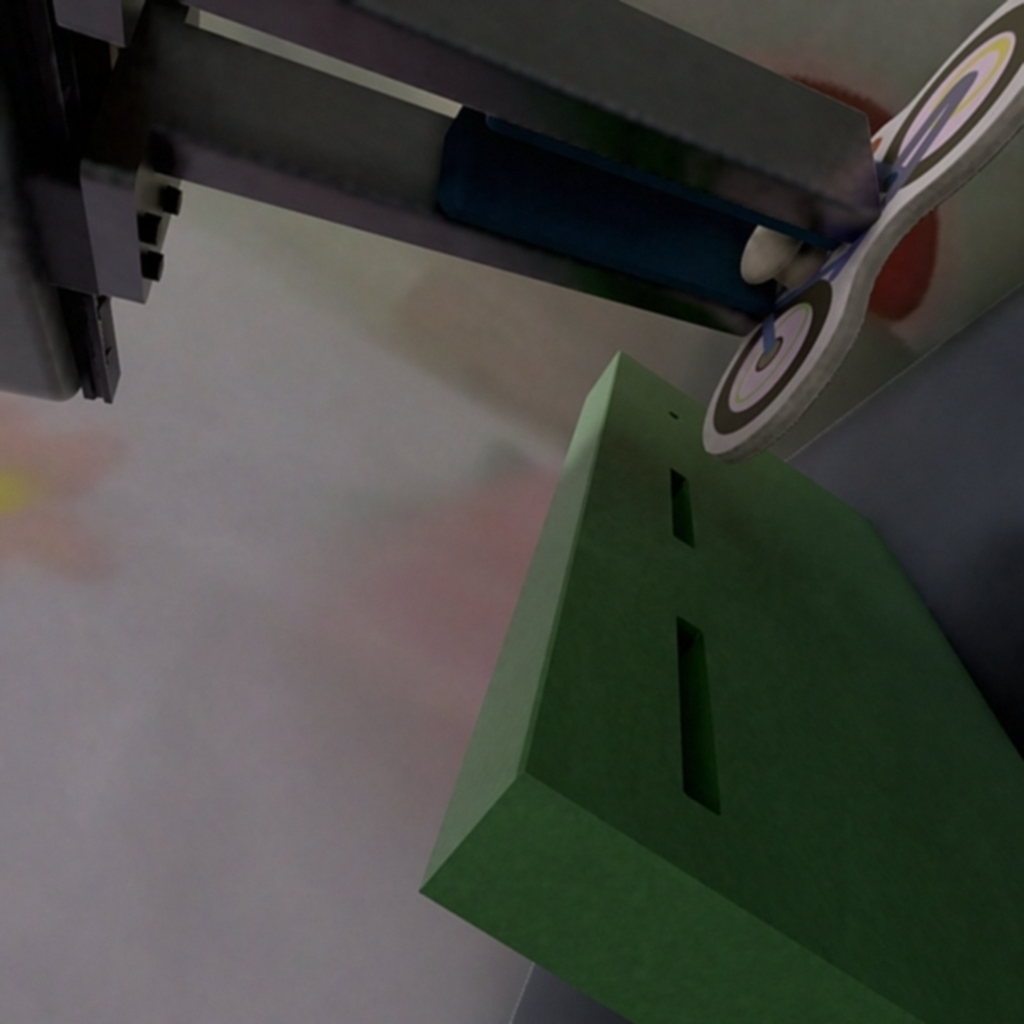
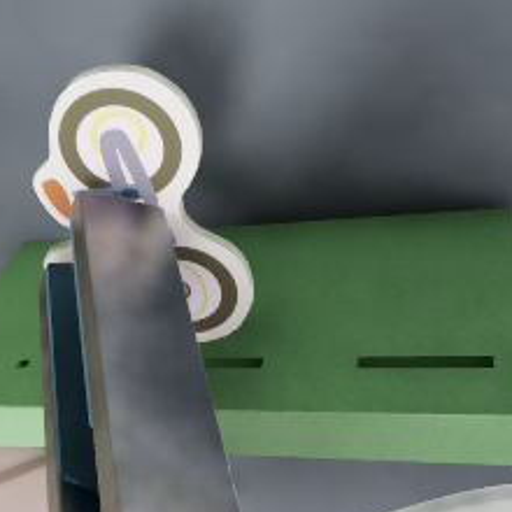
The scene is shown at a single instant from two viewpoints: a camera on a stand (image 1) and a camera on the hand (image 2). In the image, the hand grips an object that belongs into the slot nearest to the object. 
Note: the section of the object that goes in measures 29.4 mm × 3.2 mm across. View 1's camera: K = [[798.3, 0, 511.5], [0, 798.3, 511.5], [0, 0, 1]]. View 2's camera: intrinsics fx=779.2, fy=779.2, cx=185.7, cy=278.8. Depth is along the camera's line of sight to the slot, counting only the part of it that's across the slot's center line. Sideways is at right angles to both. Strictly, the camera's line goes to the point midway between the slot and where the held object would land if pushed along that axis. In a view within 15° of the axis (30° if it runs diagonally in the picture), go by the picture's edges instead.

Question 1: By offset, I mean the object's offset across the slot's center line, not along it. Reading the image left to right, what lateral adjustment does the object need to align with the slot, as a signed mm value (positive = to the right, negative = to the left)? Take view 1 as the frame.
+1 mm

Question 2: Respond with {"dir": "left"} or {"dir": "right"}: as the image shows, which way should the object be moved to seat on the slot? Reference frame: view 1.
{"dir": "right"}

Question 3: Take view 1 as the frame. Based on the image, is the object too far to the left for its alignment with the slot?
Yes

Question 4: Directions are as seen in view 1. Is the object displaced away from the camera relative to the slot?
No

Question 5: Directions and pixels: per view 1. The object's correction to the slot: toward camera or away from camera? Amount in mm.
Away from camera, 3 mm.

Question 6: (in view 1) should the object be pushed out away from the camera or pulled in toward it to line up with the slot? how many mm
pushed out away from the camera, 3 mm
